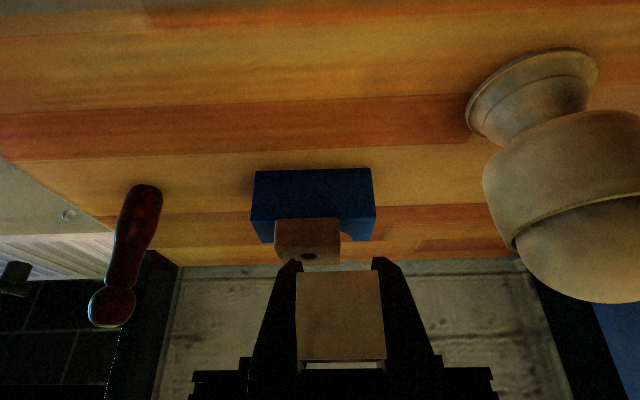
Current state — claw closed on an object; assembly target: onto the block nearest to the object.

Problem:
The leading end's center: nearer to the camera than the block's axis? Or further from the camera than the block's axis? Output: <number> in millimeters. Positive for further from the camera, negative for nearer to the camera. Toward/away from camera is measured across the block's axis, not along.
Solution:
-18.1
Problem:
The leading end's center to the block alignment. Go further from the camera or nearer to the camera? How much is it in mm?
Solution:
further, 18.1 mm
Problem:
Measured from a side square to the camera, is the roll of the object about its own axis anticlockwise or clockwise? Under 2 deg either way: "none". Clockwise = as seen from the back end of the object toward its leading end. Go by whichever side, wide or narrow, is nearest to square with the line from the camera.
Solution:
none
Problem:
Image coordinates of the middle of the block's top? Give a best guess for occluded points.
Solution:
[309, 257]
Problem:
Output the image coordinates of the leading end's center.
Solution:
[337, 281]
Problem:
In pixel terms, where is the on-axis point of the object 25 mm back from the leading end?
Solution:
[340, 350]
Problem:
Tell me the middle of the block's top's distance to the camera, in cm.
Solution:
15.1 cm
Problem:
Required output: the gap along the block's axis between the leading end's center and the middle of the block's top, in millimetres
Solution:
16.5 mm
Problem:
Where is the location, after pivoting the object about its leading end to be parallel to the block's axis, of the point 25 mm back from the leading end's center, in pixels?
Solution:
[340, 350]
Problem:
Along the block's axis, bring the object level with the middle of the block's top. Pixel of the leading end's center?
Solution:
[335, 242]
